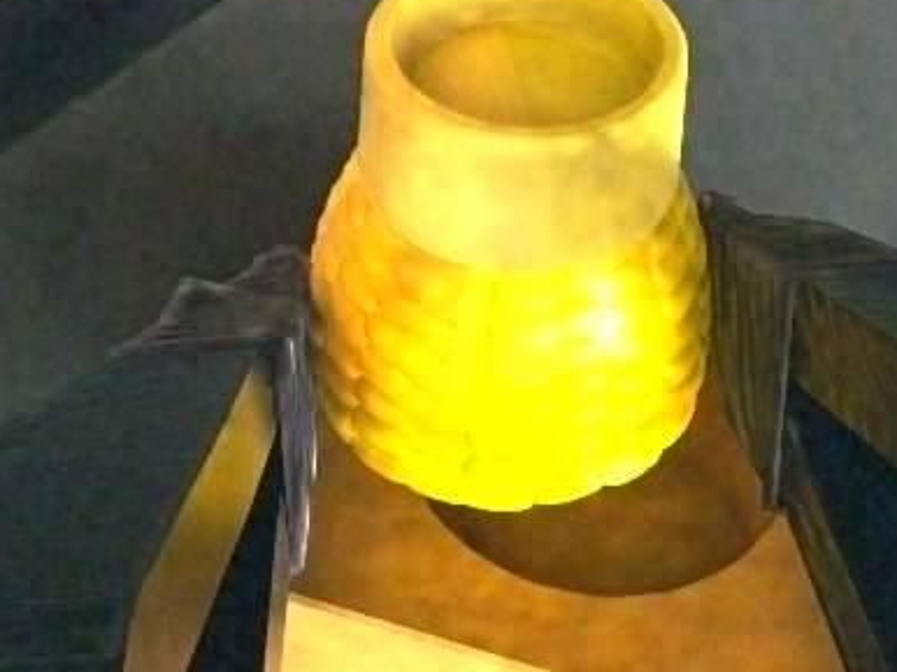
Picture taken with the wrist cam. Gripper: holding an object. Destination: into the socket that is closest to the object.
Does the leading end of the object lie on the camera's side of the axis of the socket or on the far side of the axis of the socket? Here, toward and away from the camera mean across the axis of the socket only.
camera's side
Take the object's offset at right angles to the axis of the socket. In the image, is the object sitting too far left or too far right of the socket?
Left
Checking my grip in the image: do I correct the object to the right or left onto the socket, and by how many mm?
Right, 10 mm
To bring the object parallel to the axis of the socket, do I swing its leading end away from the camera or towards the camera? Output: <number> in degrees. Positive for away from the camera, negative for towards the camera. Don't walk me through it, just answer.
-1
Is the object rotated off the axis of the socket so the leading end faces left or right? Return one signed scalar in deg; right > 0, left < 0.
0
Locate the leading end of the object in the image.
[502, 359]
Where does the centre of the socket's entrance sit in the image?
[597, 433]
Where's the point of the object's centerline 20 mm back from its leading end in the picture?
[513, 211]
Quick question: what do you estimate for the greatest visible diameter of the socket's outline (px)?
387
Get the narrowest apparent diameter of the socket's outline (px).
297
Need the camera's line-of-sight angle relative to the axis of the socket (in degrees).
40
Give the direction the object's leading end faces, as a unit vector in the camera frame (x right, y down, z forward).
[-0.02, 0.69, 0.73]
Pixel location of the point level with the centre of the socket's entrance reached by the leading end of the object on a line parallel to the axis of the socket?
[496, 437]
